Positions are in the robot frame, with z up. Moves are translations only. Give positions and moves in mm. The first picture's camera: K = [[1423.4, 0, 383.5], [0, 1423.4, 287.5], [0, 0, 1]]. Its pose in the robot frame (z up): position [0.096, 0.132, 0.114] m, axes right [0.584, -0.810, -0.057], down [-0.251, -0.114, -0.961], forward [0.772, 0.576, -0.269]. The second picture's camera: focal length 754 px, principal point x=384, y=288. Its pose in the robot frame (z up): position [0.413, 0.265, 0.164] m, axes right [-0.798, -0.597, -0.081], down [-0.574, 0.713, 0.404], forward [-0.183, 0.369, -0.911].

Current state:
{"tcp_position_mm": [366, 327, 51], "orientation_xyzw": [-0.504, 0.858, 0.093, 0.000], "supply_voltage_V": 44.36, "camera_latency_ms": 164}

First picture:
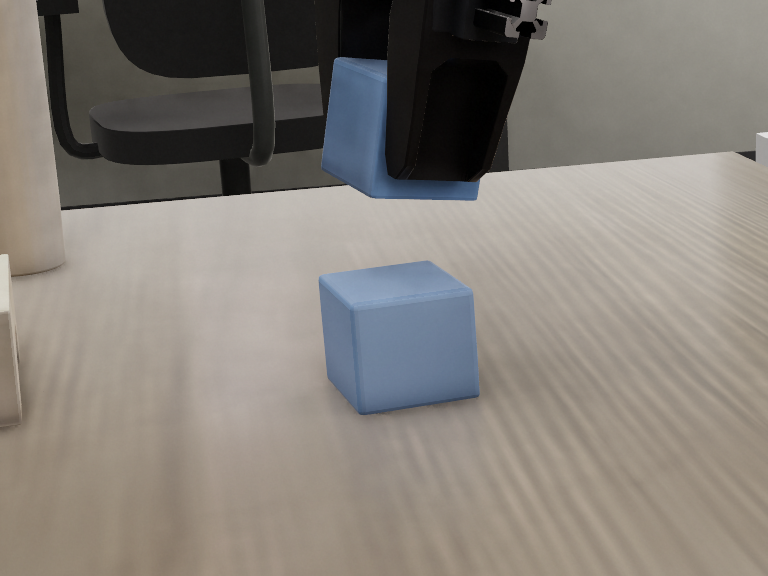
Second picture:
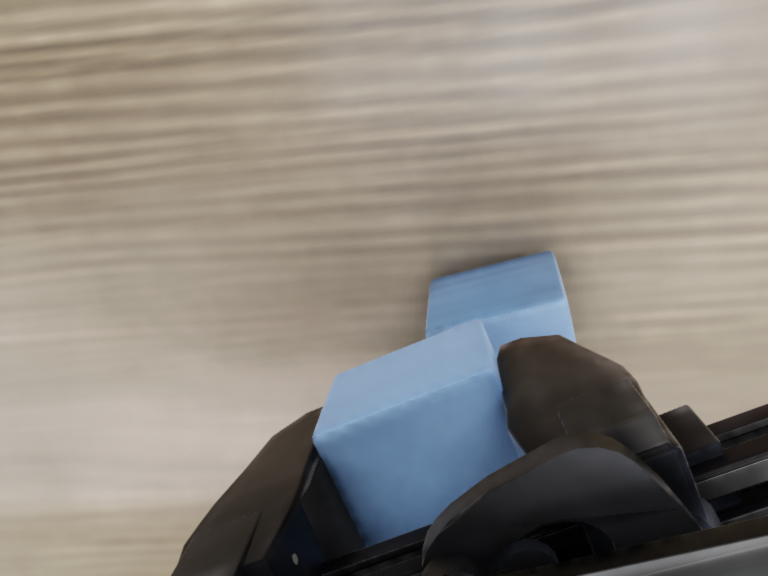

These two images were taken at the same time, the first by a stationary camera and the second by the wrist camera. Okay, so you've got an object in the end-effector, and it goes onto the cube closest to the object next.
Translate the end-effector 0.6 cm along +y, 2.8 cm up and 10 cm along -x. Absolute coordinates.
[266, 333, 79]

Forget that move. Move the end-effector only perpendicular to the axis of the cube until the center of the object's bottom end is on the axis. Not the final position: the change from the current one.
[-14, -7, 0]

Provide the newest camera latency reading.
164 ms
